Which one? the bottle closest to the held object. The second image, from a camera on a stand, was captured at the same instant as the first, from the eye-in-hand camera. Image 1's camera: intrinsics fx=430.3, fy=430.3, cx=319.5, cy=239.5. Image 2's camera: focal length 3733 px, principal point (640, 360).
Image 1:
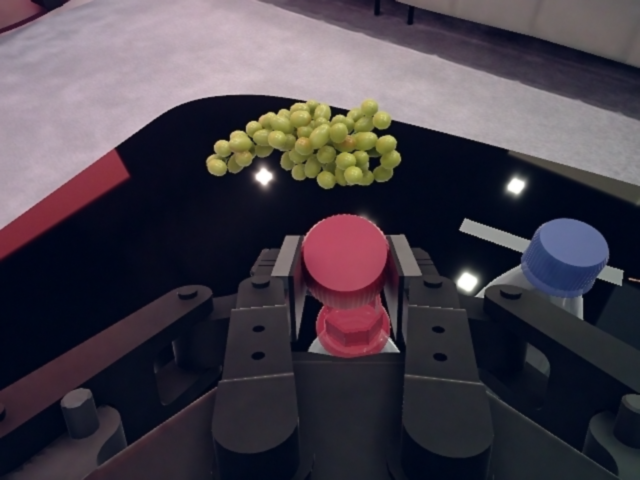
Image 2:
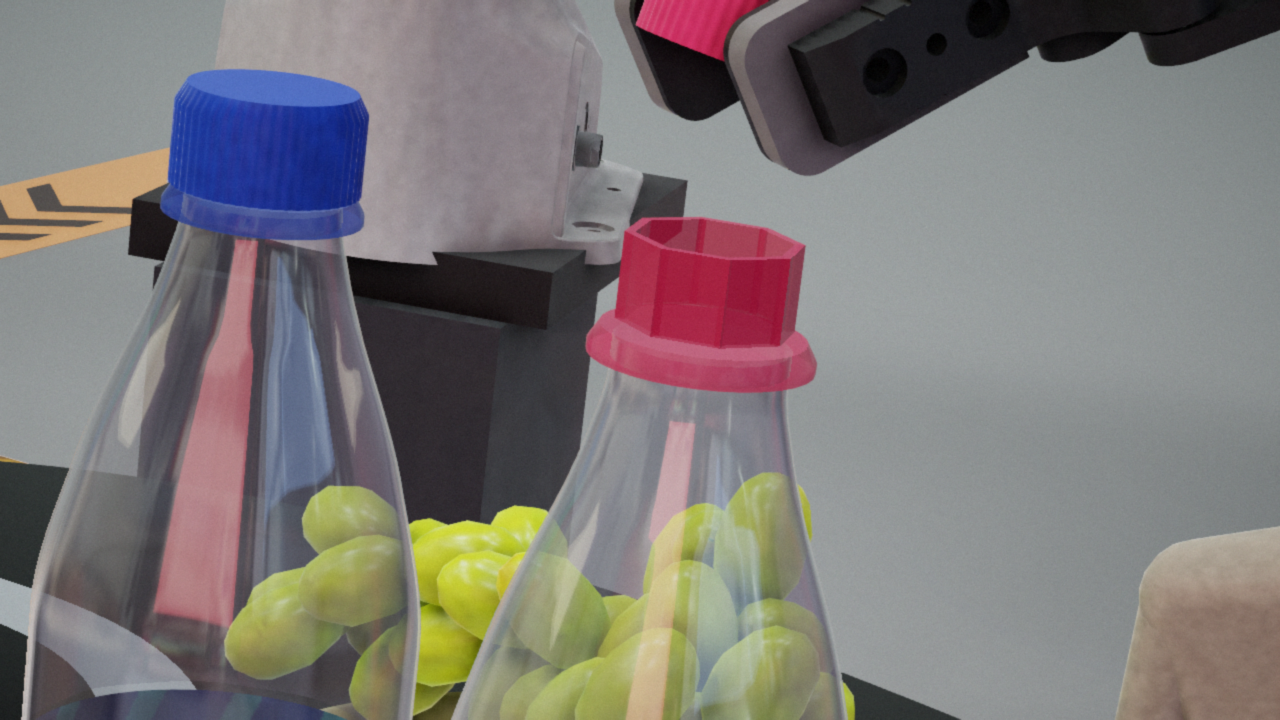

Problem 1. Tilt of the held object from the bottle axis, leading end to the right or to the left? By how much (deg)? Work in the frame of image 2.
Left, 13°
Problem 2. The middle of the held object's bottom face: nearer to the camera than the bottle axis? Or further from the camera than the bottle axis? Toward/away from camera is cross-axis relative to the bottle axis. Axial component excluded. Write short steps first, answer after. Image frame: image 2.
Image 2: leading end at (741, 63), bottle at (715, 238)
Image 1: leading end at (345, 268), bottle at (352, 305)
Let g be the gap along the axis, d the offset away from image 2's camera, and s the offset to the right in image 2
s ≈ 0.7 mm
In image 2 it looks 23.6 mm out along the axis: 0.98 g + 0.22 d = 23.6
In image 1 it looks -2.5 mm across the axis (right is positive): 0.9 d - 0.44 s = -2.5
Solving: g = 24.6 mm, d = -2.4 mm
So: Nearer
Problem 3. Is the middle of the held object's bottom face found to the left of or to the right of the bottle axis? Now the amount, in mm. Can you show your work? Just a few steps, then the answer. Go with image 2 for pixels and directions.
Leading end at (741, 63), bottle at (715, 238)
Gap along the axis ≈ 24.8 mm
Pushed straight on, it lands at (719, 242)
Its miss has a component of 4.8 px to the right
Scale that way ≈ 7.34 px/mm
Offset = 4.8 / 7.34 = 0.7 mm
So: Right, 0.7 mm
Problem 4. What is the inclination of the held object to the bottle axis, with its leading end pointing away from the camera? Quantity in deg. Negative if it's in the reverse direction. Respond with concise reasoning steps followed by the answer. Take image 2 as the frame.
If it were straight, the held object would be seen about 80° from end-on
It's seen about 88° from end-on
Its upper end leans 88 - 80 = 8° further from the camera, so its leading end points nearer to the camera
So: -8
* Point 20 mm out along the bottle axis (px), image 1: (352, 277)
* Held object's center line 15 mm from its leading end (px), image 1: (345, 252)
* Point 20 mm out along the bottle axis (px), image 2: (733, 94)
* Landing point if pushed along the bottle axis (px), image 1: (346, 304)
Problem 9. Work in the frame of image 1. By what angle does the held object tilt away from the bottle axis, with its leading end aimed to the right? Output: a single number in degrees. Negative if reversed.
-1
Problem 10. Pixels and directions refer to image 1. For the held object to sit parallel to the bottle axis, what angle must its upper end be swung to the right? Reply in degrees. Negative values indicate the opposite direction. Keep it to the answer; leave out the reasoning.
-1
